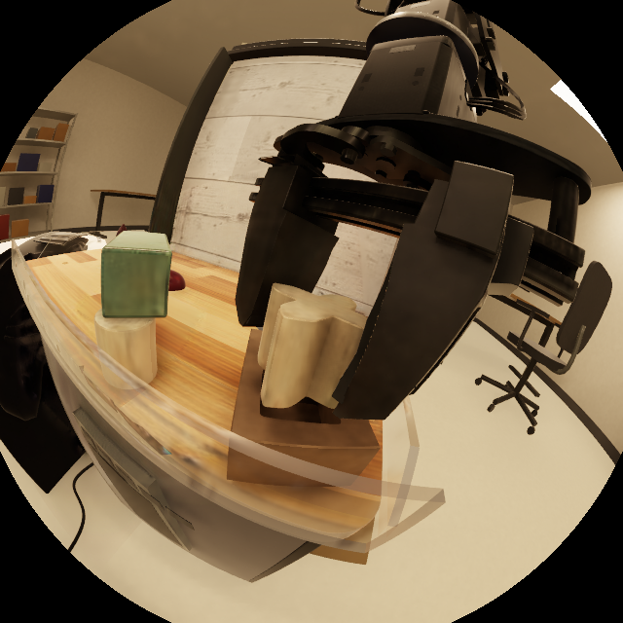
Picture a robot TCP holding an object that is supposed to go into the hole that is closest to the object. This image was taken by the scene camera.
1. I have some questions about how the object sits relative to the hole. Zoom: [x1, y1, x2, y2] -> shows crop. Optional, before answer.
[180, 260, 450, 530]
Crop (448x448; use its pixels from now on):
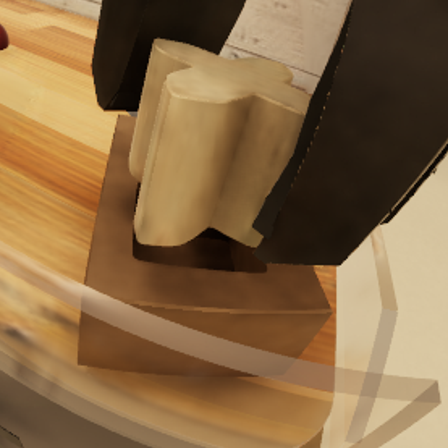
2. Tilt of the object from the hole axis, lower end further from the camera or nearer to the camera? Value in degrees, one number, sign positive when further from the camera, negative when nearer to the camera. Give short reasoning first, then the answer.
If it were straight, the object would be seen about 55° from end-on
It's seen about 54° from end-on
Its top leans 55 - 54 = 1° nearer to the camera, so its lower end points further from the camera
So: +1
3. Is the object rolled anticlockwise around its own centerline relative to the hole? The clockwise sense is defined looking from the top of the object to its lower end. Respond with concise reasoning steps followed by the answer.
Across its lower end, its midline runs from (130, 194) to (264, 204)
Matched to the hole, that would run from (130, 189) to (266, 209)
So it's rolled about 7° anticlockwise
So: yes
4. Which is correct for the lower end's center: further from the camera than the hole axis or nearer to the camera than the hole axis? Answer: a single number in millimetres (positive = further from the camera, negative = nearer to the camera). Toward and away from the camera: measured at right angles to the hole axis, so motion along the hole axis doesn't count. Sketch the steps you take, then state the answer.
Lower end at (201, 201), hole at (197, 224)
Gap along the axis ≈ 10.6 mm
Pushed straight in, it lands at (187, 242)
Its miss has a component of 20.4 px nearer to the camera
Scale that way ≈ 3.19 px/mm
Offset = 20.4 / 3.19 = 6.4 mm
So: -6.4
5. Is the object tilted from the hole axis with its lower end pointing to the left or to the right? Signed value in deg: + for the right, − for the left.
0
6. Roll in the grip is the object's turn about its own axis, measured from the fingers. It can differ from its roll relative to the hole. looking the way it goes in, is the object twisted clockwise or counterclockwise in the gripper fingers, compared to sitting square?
clockwise
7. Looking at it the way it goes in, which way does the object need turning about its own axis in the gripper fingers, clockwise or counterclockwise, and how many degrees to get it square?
31° counterclockwise
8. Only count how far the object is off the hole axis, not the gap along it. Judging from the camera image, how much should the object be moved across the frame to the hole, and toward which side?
0.7 mm toward the right
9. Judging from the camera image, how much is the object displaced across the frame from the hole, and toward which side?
0.7 mm toward the left
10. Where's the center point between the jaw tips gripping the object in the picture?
(209, 159)
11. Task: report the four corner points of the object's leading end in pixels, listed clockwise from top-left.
(127, 156), (245, 168), (287, 248), (135, 245)
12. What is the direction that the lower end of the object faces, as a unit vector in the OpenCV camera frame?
[-0.26, 0.91, 0.33]
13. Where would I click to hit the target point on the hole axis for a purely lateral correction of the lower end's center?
(210, 184)
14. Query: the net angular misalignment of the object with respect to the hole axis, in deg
1
